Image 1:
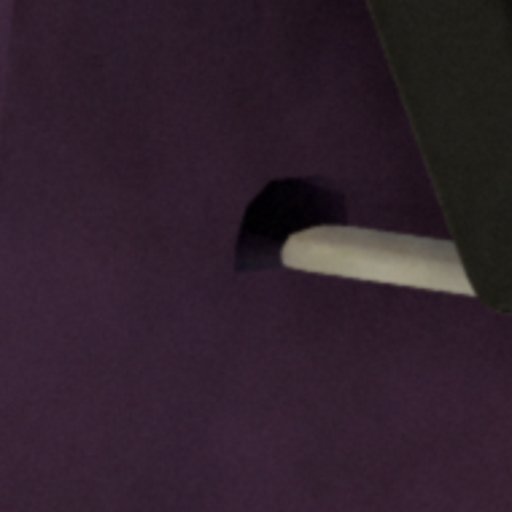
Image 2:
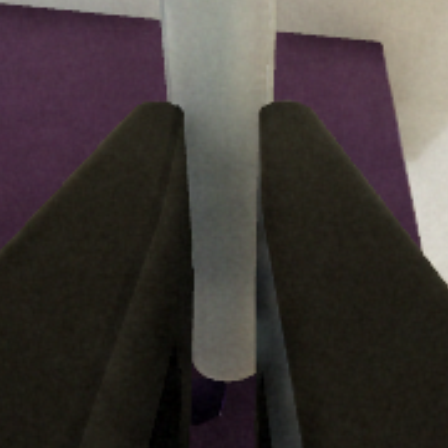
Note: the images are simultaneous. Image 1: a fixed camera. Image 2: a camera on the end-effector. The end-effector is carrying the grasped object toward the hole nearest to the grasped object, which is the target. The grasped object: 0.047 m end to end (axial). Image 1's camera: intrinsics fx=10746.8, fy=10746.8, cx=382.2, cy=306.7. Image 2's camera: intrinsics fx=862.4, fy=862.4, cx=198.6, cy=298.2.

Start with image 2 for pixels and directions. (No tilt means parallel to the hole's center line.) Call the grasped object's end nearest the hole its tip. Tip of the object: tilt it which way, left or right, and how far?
7° to the left
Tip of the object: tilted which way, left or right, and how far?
7° to the right
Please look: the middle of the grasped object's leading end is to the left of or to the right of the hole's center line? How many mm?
4.5 mm right
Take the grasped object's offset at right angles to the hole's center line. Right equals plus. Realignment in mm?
-4.5 mm
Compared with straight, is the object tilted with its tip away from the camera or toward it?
It's tilted with its tip away from the camera.
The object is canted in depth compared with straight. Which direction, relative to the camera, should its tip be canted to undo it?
Toward the camera
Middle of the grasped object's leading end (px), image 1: (291, 241)
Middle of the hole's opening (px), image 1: (293, 222)
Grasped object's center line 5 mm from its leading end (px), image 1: (364, 251)
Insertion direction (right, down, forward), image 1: [-0.75, -0.22, 0.62]
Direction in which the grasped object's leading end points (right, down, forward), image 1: [-0.83, -0.12, 0.54]
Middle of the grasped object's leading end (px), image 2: (227, 378)
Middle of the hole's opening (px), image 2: (174, 398)
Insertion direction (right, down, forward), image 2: [-0.09, 0.68, 0.73]
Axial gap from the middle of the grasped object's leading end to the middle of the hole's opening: 3.8 mm
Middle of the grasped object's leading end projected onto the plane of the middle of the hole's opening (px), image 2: (222, 404)
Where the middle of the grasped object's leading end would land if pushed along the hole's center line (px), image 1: (242, 226)
